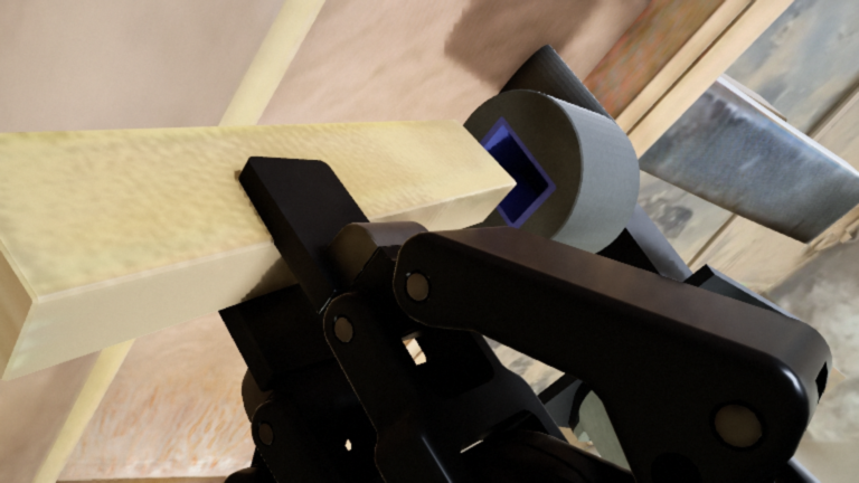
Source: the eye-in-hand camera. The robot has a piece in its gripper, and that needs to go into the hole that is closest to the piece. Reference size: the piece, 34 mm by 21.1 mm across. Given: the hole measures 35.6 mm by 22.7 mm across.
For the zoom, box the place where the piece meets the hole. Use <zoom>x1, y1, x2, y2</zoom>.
<zoom>230, 0, 630, 400</zoom>
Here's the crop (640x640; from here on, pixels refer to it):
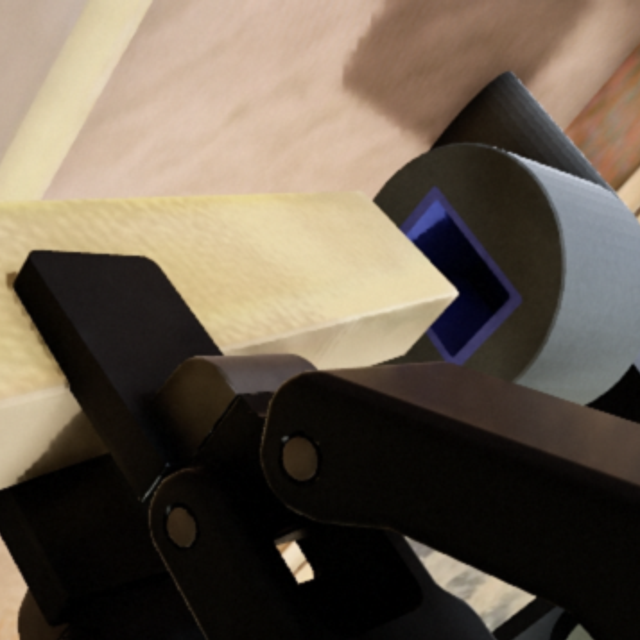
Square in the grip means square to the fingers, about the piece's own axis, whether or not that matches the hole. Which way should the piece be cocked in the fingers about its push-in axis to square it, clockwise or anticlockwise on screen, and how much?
anticlockwise, 2°
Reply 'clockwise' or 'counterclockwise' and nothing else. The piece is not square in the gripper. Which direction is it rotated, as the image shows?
clockwise
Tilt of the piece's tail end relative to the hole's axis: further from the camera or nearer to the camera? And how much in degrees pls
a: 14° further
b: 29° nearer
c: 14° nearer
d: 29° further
c
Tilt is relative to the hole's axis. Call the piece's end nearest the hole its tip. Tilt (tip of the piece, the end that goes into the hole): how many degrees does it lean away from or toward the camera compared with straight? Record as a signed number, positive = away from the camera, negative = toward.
14°
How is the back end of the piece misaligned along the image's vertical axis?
Tilted down
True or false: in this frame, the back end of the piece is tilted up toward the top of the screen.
False
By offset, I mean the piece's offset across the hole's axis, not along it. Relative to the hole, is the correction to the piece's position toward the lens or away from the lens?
Away from the lens
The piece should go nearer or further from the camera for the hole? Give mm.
Further, 4.6 mm.
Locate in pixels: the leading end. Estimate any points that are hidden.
[382, 273]
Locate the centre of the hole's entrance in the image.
[444, 277]
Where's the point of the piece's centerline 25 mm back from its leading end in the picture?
[327, 282]
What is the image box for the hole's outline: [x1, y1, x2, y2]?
[384, 198, 511, 358]
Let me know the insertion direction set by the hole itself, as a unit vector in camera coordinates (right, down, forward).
[0.69, 0.03, 0.72]
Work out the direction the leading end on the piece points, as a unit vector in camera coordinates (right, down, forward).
[0.53, -0.18, 0.83]
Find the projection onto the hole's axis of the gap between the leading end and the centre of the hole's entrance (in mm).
29.2
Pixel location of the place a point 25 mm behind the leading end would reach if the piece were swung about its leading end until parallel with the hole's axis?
[307, 259]
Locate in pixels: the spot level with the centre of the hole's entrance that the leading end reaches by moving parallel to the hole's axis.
[457, 286]
